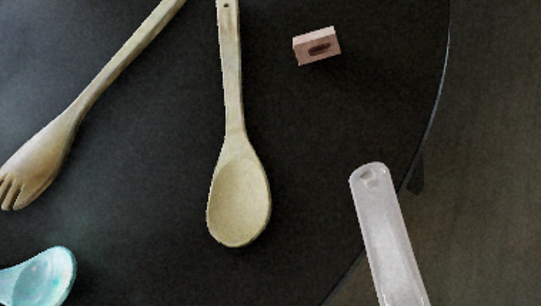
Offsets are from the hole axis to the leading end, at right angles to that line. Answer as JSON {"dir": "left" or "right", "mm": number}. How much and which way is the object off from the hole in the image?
{"dir": "right", "mm": 13.3}
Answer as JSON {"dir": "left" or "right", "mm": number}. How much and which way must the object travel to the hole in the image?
{"dir": "left", "mm": 13.3}
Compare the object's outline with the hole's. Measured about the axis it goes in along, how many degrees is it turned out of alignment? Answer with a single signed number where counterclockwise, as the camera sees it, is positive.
+8 degrees
